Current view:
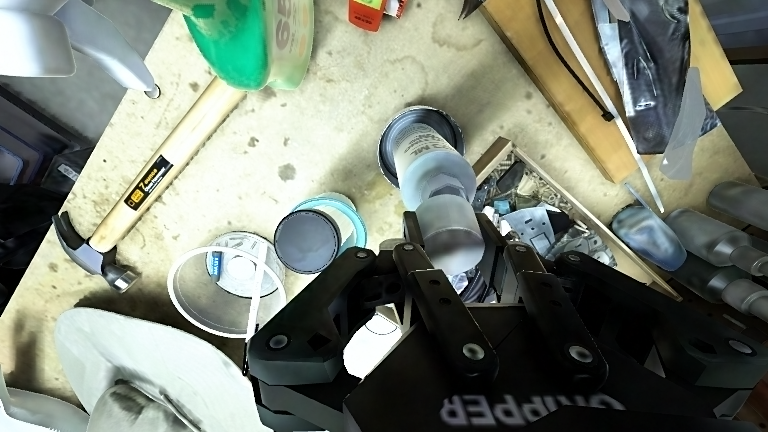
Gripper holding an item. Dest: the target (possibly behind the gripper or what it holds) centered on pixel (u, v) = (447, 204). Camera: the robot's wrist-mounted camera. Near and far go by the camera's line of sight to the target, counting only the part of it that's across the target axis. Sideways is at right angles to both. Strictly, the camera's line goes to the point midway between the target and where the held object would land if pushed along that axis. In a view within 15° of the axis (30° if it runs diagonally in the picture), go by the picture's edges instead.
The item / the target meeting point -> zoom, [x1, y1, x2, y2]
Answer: [380, 180, 500, 300]
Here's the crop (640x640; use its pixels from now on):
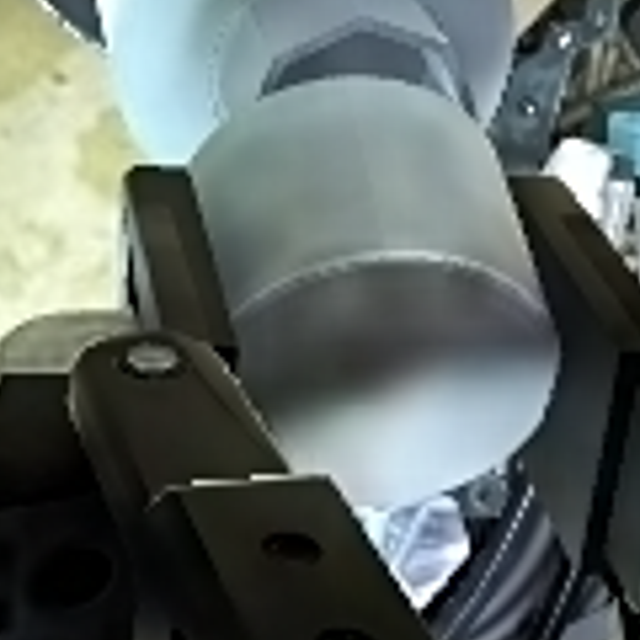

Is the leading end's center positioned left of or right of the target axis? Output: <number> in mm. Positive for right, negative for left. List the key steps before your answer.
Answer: Leading end at (335, 205), target at (360, 132)
Gap along the axis ≈ 21.4 mm
Pushed straight on, it lands at (300, 127)
Its miss has a component of 51.8 px left
Scale that way ≈ 9.16 px/mm
Offset = 51.8 / 9.16 = 5.7 mm
Answer: -5.7

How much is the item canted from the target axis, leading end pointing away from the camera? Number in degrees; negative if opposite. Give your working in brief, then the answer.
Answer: Leading end at (335, 205)
20 mm back along its center line: (367, 349)
If it were straight, that would be at (377, 296)
The difference has a component of 47.6 px away from the camera
At about 9.76 px/mm, that's 47.6 / 9.76 = 4.9 mm
Its back end leans asin(4.9 / 20) = 14° that way, so its leading end points toward the camera
Answer: -14

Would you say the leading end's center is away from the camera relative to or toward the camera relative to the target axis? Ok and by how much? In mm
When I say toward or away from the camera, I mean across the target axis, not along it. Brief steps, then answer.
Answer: Leading end at (335, 205), target at (360, 132)
Gap along the axis ≈ 21.4 mm
Pushed straight on, it lands at (300, 127)
Its miss has a component of 31.3 px toward the camera
Scale that way ≈ 8.25 px/mm
Offset = 31.3 / 8.25 = 3.8 mm
Answer: Toward, 3.8 mm

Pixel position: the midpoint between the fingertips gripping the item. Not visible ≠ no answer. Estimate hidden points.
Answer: (328, 256)

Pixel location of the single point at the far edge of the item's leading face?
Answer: (395, 308)
